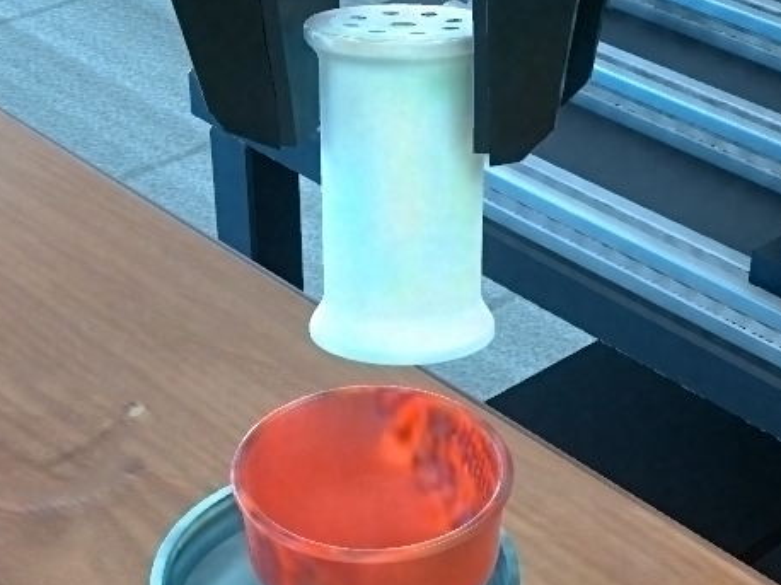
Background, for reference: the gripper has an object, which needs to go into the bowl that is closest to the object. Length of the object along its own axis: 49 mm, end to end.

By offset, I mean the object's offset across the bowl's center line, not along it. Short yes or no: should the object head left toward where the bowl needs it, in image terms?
Yes

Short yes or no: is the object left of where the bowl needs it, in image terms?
No

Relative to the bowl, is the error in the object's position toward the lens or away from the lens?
Away from the lens

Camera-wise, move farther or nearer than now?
Nearer

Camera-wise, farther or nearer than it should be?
Farther

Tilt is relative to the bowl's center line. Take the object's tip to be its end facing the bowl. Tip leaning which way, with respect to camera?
Toward the camera.
